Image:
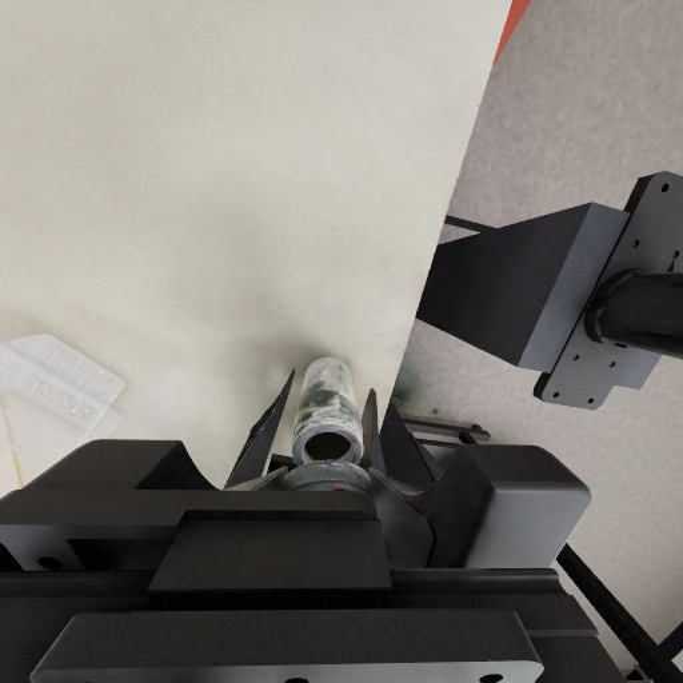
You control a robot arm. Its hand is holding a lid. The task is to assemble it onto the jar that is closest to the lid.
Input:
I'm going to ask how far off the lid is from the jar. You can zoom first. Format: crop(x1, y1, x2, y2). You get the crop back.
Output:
crop(240, 370, 400, 530)
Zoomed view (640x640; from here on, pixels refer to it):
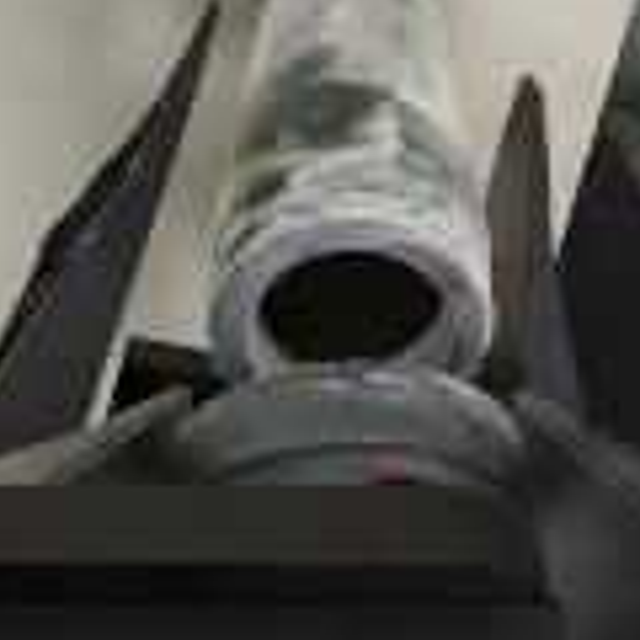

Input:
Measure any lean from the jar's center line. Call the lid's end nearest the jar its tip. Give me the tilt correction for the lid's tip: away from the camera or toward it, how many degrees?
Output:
Away from the camera, 14°

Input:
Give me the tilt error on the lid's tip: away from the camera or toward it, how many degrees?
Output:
Toward the camera, 14°

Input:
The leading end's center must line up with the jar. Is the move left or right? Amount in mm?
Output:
0.6 mm right

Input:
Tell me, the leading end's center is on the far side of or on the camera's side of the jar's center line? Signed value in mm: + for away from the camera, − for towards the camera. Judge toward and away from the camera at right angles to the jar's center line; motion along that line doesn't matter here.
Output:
8.9

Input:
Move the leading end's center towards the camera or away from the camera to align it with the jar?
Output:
Towards

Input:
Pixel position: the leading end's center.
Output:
(346, 465)

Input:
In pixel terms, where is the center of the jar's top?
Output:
(350, 336)

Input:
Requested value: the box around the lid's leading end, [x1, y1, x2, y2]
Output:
[162, 358, 523, 551]

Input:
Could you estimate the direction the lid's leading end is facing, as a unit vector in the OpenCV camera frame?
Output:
[-0.06, -0.51, 0.86]

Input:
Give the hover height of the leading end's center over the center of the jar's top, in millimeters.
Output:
15.0

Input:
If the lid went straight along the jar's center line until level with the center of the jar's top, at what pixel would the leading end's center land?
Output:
(346, 381)

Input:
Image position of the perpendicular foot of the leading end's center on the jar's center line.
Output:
(350, 417)
